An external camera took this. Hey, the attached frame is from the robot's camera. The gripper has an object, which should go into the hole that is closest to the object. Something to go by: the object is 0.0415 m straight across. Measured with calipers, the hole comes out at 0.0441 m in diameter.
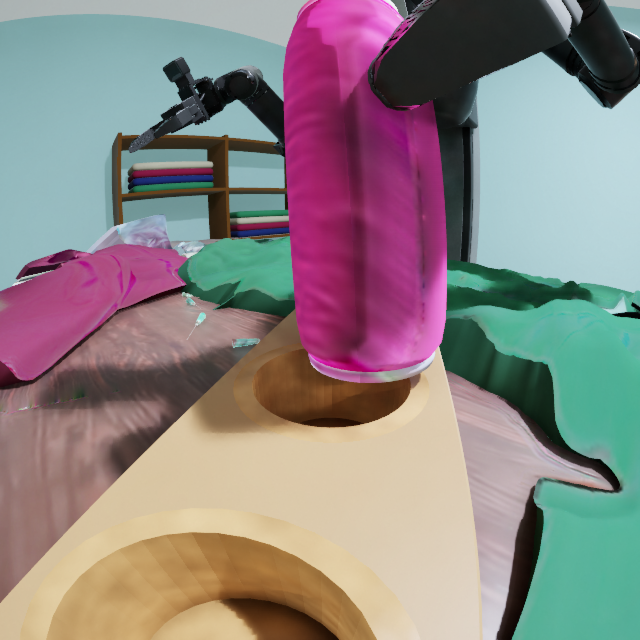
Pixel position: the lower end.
(371, 354)
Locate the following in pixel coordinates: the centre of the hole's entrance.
(331, 378)
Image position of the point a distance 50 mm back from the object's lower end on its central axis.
(364, 176)
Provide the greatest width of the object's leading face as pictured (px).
126 px
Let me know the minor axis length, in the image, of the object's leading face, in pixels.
49 px
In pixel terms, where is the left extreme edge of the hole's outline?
(255, 373)
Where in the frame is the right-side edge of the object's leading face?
(433, 352)
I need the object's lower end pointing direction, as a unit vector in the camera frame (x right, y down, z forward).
[0.07, 0.96, 0.27]
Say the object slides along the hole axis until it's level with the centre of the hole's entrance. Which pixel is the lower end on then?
(370, 368)
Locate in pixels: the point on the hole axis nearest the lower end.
(331, 363)
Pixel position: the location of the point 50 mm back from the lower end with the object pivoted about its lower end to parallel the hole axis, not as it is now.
(376, 174)
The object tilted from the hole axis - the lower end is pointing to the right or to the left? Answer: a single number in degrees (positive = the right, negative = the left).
+4
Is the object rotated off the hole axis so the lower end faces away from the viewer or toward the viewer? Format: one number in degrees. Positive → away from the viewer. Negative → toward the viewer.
-3
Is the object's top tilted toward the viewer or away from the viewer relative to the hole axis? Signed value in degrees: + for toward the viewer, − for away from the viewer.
-3
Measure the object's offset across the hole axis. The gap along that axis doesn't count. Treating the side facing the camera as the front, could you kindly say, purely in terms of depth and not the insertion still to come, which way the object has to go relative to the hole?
Toward the front
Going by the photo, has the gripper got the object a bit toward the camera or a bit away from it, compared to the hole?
A bit away from the camera, 6.8 mm.
